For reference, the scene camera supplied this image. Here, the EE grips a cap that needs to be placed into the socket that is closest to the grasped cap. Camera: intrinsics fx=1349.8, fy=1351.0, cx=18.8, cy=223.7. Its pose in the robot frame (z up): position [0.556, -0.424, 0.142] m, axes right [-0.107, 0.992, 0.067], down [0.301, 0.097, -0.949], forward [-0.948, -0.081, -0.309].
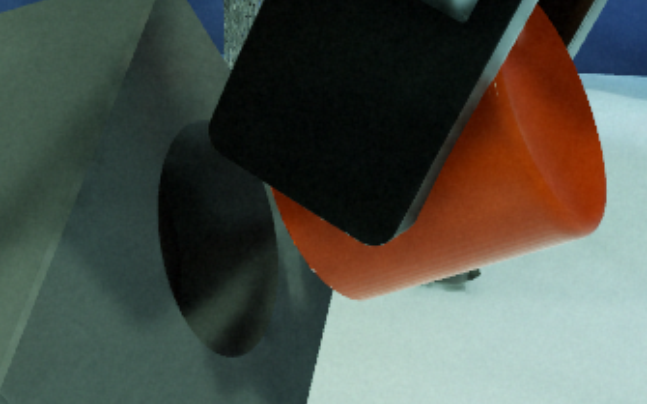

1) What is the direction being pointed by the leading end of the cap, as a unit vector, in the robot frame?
[-0.43, -0.75, -0.51]

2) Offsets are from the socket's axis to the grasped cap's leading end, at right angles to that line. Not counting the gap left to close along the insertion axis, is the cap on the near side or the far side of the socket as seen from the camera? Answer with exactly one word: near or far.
near

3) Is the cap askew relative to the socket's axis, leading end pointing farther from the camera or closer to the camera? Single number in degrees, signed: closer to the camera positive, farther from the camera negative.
-2

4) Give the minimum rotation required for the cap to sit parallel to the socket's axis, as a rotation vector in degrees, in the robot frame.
[-8, 4, 1]

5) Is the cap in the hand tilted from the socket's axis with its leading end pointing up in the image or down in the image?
Down

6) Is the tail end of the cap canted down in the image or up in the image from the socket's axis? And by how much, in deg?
Up, 8°

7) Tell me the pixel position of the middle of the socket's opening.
x=221, y=237

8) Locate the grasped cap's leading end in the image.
x=329, y=181

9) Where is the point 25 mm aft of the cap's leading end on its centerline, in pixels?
x=550, y=106

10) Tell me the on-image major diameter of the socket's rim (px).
239 px

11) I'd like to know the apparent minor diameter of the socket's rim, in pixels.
116 px

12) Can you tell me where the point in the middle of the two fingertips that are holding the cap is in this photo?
x=365, y=166

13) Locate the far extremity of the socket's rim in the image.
x=275, y=227

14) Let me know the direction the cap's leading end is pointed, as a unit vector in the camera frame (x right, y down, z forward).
[-0.73, 0.28, 0.62]

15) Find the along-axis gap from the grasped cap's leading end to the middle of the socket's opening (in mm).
14.8 mm

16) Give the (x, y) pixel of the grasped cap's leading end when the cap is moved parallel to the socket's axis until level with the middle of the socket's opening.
x=212, y=202

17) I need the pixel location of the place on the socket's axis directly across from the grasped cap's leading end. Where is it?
x=339, y=219
